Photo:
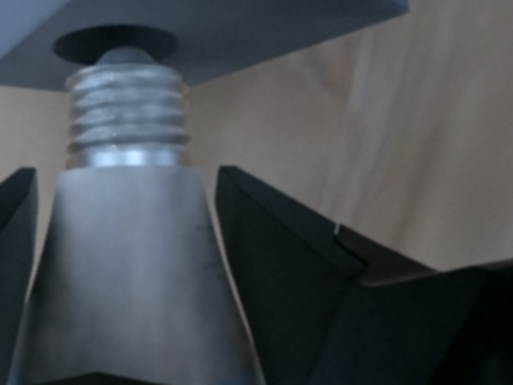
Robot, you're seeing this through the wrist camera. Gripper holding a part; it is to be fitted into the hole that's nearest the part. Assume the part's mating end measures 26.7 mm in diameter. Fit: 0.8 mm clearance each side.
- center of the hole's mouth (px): (116, 48)
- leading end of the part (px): (125, 49)
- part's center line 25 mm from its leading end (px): (129, 161)
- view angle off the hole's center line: 71 deg
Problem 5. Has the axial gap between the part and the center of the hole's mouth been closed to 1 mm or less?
yes
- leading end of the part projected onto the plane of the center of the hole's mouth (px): (125, 48)
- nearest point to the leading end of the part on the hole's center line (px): (116, 48)
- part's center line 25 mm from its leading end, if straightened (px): (129, 162)
